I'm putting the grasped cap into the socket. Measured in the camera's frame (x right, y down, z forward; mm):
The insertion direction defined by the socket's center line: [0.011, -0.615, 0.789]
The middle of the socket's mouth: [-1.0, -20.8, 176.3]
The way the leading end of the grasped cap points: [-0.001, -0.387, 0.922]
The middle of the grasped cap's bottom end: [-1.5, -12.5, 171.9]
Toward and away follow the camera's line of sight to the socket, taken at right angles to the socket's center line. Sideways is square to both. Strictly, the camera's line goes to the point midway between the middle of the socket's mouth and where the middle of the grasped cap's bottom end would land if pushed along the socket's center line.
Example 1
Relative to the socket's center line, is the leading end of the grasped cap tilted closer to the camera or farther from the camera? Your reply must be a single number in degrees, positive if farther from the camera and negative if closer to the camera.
15
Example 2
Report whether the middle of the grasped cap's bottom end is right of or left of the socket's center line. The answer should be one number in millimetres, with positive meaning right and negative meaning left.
-0.3
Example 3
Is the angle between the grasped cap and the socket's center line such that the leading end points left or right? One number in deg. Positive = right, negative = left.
0
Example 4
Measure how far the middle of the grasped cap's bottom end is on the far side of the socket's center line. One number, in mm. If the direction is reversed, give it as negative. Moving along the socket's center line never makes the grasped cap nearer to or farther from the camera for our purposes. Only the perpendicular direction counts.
3.8
